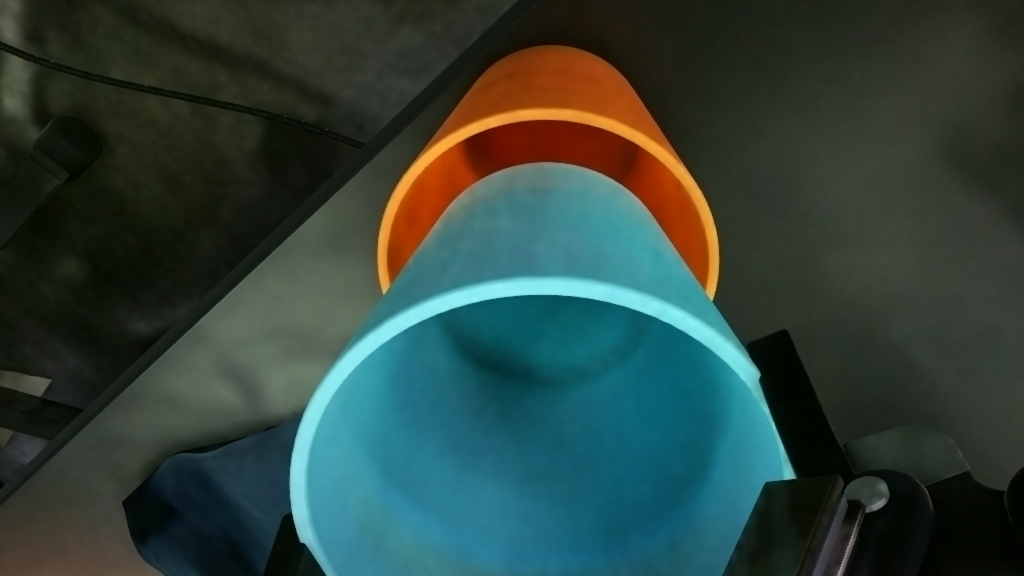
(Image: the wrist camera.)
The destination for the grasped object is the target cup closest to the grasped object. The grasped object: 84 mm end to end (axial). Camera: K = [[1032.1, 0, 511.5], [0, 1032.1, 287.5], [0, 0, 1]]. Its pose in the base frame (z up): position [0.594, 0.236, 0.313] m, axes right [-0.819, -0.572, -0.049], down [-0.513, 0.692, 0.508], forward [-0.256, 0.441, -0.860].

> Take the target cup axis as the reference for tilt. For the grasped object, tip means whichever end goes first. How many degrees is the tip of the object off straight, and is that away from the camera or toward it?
5°, away from the camera
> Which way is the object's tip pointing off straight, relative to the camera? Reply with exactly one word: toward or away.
away
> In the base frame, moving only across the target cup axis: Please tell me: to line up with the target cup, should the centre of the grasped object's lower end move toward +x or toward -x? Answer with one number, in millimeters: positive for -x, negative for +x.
0.6
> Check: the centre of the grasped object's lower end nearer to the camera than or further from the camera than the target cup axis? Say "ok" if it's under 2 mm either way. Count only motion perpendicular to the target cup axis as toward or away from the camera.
ok
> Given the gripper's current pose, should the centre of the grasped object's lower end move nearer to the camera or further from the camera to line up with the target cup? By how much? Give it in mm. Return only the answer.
Further, 1.0 mm
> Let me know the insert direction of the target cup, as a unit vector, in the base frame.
[0.00, 0.00, -1.00]
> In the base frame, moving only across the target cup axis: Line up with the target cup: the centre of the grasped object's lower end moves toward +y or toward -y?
+y
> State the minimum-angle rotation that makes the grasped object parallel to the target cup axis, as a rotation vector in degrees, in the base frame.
[-4, -2, 0]
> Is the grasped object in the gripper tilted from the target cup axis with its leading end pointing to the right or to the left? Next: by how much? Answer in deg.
Left, 1°
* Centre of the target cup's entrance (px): [547, 270]
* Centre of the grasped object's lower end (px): [546, 276]
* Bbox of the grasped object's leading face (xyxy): [424, 160, 669, 380]
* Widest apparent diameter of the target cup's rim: 320 px
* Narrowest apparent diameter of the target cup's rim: 276 px
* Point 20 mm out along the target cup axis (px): [545, 316]
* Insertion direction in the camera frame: [0.05, -0.51, 0.86]
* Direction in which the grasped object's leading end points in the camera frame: [0.04, -0.44, 0.90]
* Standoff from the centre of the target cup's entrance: 4.4 mm
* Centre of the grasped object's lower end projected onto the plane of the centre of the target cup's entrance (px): [546, 266]
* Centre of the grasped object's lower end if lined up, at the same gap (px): [546, 280]
